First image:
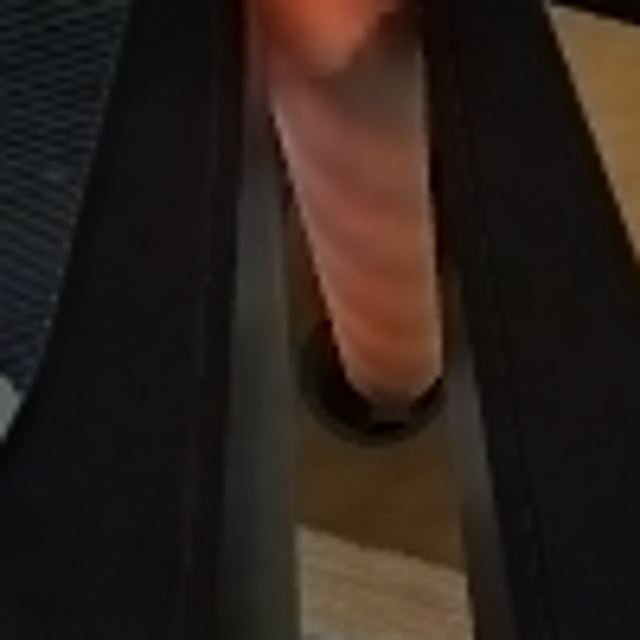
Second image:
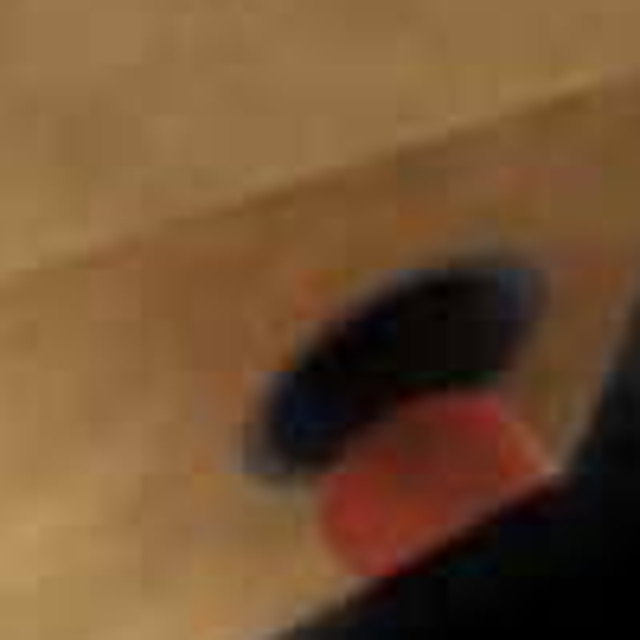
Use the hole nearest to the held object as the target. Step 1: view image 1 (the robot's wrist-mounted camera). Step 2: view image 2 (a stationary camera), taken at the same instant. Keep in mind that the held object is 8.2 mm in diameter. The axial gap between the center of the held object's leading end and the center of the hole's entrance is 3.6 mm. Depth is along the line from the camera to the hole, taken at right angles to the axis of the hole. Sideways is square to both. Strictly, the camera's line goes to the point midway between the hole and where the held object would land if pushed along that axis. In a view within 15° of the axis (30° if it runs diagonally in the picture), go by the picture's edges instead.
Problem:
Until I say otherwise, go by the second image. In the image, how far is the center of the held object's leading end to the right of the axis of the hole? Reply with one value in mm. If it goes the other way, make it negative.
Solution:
-1.5

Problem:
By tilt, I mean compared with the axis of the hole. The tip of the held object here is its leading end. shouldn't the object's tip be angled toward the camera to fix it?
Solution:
yes

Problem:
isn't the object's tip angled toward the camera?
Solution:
no
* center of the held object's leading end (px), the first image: (393, 353)
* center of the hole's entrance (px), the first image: (376, 370)
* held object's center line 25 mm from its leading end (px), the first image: (386, 306)
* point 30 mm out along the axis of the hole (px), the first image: (360, 262)
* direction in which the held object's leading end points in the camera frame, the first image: [-0.04, 0.29, 0.96]
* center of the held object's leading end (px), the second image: (410, 473)
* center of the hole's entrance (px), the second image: (393, 373)
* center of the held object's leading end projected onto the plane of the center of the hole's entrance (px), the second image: (358, 396)
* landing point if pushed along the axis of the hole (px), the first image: (394, 365)
